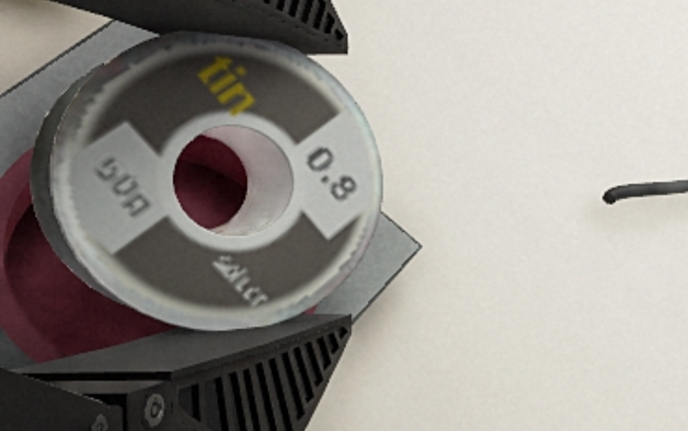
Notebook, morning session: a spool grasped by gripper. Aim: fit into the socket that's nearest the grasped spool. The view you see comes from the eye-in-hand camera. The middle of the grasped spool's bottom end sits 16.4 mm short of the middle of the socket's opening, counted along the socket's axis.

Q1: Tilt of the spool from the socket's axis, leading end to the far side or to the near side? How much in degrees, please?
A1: 16 deg to the far side
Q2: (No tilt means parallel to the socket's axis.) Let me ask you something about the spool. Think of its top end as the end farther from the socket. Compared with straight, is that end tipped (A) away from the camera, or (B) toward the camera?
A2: B
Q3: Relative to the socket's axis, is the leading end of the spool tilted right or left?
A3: Left
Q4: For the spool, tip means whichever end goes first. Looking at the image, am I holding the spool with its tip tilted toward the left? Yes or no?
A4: Yes
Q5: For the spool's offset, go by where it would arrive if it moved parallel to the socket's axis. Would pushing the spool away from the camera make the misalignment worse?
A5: Yes
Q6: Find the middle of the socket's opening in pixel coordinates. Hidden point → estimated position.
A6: (167, 250)
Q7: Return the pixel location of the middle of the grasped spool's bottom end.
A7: (194, 182)
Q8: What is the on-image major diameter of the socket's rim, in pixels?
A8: 304
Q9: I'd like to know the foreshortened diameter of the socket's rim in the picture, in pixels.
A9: 252
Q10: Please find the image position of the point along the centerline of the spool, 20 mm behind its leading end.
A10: (220, 183)
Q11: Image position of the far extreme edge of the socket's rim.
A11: (218, 138)
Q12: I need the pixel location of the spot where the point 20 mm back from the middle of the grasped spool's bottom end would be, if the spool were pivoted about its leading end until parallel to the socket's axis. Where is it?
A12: (209, 149)
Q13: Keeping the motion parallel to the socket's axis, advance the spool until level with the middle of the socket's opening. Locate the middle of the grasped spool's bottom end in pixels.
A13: (184, 205)
